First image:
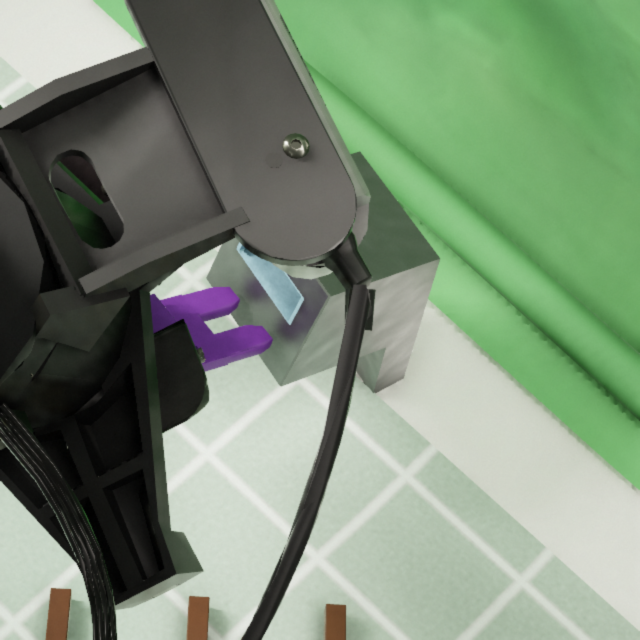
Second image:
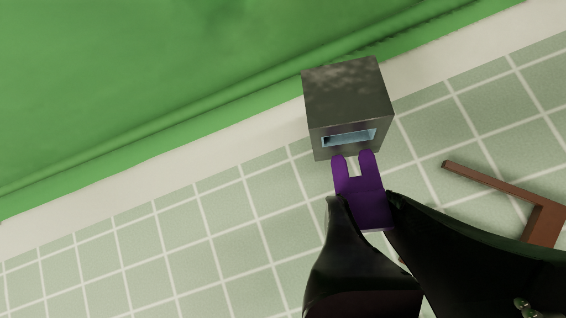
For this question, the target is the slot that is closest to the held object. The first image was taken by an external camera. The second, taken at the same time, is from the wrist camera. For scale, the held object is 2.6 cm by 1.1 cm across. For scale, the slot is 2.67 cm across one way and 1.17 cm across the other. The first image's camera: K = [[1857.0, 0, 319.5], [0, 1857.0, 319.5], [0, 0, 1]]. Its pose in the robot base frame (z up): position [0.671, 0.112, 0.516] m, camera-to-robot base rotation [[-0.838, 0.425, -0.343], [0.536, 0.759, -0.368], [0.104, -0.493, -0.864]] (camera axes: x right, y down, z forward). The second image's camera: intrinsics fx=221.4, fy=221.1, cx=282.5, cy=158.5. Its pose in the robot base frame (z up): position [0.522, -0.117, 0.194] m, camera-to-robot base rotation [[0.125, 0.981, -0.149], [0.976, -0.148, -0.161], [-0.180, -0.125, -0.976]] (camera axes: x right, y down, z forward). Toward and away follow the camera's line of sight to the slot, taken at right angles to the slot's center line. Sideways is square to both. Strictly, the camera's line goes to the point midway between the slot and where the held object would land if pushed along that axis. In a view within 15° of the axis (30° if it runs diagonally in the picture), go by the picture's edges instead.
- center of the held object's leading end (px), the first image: (250, 316)
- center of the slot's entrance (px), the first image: (269, 273)
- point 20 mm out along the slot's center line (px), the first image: (212, 292)
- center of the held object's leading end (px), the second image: (350, 153)
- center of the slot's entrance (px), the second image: (347, 138)
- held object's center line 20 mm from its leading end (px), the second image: (357, 183)
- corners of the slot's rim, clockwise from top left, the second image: (323, 137), (374, 129), (370, 139), (324, 146)
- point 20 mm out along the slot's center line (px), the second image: (355, 171)
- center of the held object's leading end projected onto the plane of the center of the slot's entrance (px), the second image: (350, 150)
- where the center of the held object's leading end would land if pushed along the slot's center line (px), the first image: (256, 314)
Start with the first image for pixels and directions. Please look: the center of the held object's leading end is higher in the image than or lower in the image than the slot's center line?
lower
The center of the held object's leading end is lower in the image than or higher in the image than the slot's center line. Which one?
lower
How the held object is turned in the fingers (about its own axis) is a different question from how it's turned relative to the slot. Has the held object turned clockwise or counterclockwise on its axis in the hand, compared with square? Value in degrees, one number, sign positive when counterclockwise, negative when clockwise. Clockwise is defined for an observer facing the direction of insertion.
+21
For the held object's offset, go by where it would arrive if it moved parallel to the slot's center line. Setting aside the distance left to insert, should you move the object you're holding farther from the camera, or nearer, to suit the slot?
Nearer
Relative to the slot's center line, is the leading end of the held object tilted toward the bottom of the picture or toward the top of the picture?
down
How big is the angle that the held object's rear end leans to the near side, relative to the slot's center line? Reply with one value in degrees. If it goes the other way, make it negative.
+3
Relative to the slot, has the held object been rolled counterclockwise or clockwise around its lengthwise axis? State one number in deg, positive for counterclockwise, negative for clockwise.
+8
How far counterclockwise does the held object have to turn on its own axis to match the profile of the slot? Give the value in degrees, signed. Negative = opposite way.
-8
